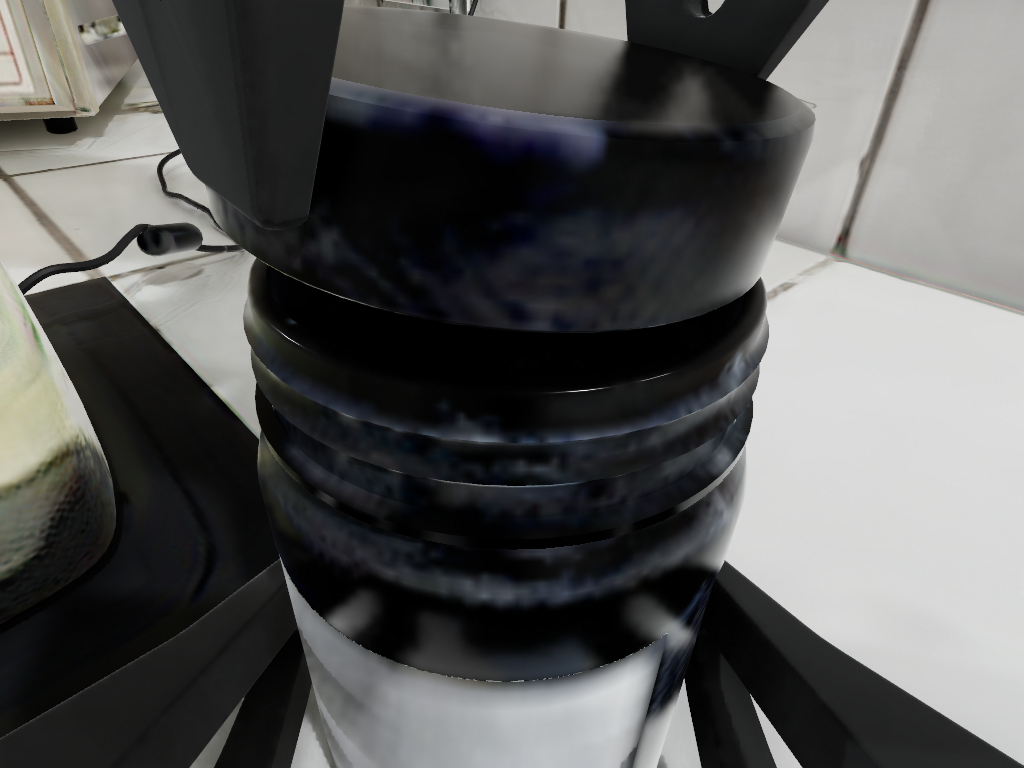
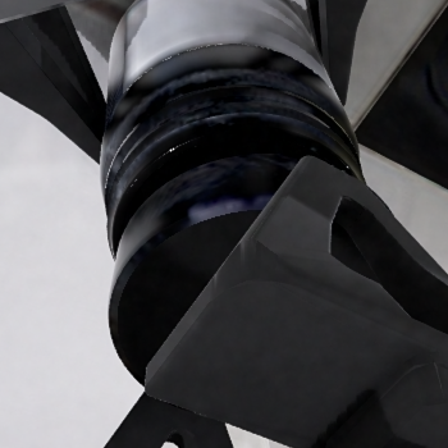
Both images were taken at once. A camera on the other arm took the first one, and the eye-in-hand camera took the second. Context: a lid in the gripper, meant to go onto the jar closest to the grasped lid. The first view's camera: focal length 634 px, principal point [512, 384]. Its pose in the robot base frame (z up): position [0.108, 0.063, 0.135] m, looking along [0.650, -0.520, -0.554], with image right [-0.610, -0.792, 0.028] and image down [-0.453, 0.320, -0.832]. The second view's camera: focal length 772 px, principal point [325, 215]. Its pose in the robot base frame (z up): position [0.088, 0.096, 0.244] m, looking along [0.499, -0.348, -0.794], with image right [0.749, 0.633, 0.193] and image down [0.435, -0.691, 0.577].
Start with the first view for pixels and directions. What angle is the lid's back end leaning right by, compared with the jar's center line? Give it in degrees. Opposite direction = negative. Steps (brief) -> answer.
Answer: Leading end at [496, 200]
10 mm back along its center line: [505, 115]
If it were straight, that would be at [497, 114]
The difference has a component of 8.4 px right
At about 8.68 px/mm, that's 8.4 / 8.68 = 1.0 mm
Its back end leans asin(1.0 / 10) = 6° that way, so its leading end points left
So: 6
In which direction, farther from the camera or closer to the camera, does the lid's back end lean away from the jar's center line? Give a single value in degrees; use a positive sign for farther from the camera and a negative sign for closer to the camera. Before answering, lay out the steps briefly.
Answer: Leading end at [496, 200]
10 mm back along its center line: [505, 115]
If it were straight, that would be at [497, 114]
The difference has a component of 0.4 px closer to the camera
At about 1.74 px/mm, that's 0.4 / 1.74 = 0.2 mm
Its back end leans asin(0.2 / 10) = 1° that way, so its leading end points farther from the camera
So: -1
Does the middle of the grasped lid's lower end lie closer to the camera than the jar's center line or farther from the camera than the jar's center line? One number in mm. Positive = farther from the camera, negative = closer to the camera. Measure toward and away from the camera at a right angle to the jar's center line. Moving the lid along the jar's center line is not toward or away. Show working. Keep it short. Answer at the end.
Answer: The first view: leading end at [496, 200], jar at [507, 253]
The second view: leading end at [263, 274], jar at [245, 239]
Let g be the gap along the axis, d the offset away from the first view's camera, and s the offset to the right in the first view
s ≈ -1.5 mm
In the first view it looks 6.4 mm out along the axis: 0.93 g + 0.37 d = 6.4
In the second view it looks 8.5 mm out along the axis: 0.61 g + 0.78 d + 0.11 s = 8.5
Solving: g = 3.6 mm, d = 8.3 mm
So: 8.3
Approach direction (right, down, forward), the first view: [-0.03, 0.83, 0.55]
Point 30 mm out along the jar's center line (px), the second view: [263, 333]
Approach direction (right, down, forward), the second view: [-0.19, -0.58, 0.79]
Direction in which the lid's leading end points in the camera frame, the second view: [-0.09, -0.58, 0.81]
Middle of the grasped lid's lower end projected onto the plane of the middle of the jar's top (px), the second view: [261, 265]
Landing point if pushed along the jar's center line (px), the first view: [496, 227]
